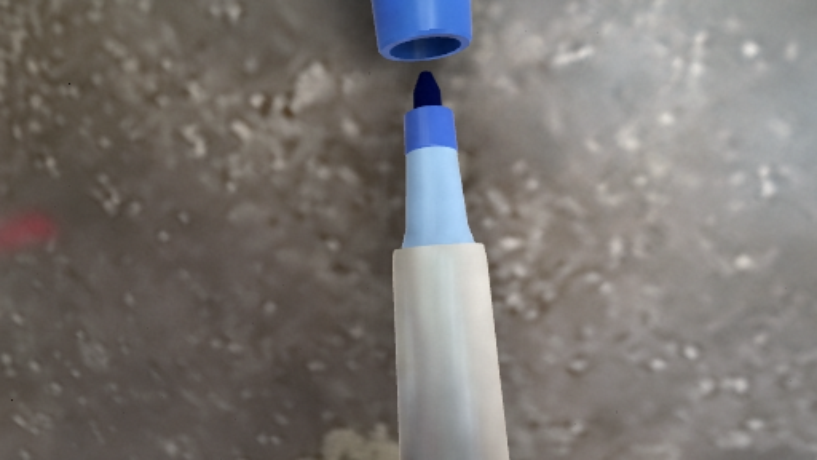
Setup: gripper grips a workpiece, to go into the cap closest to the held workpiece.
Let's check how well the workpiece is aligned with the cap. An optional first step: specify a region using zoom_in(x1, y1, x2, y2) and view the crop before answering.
zoom_in(320, 0, 590, 270)
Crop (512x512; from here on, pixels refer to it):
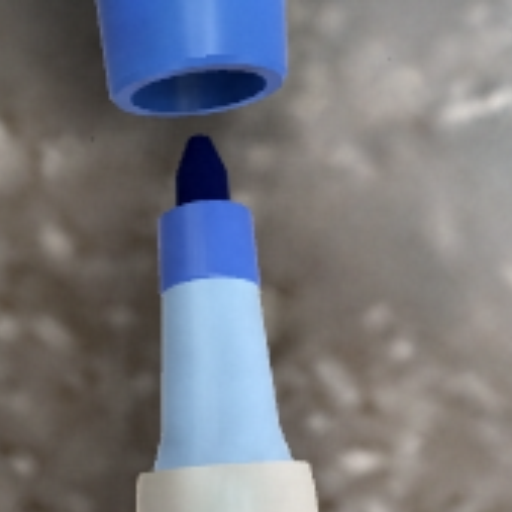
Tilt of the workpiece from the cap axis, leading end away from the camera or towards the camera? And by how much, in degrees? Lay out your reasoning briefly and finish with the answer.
If it were straight, the workpiece would be seen about 78° from end-on
It's seen about 62° from end-on
Its rear end leans 78 - 62 = 16° towards the camera, so its leading end points away from the camera
=> 16 degrees away
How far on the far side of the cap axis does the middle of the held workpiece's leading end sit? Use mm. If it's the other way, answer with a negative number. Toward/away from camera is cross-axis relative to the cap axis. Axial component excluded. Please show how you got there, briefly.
Leading end at [198, 137], cap at [198, 93]
Gap along the axis ≈ 3.9 mm
Pushed straight in, it lands at [194, 87]
Its miss has a component of 6.2 px towards the camera
Scale that way ≈ 3.5 px/mm
Offset = 6.2 / 3.5 = 1.8 mm
=> -1.8
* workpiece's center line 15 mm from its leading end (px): [211, 315]
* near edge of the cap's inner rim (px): [196, 71]
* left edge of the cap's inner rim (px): [130, 101]
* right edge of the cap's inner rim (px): [267, 84]
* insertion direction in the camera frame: [-0.10, -0.98, -0.17]
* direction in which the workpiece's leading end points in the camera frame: [-0.07, -0.99, 0.11]
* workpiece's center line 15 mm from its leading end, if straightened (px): [214, 321]
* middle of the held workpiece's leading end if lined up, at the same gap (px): [202, 141]
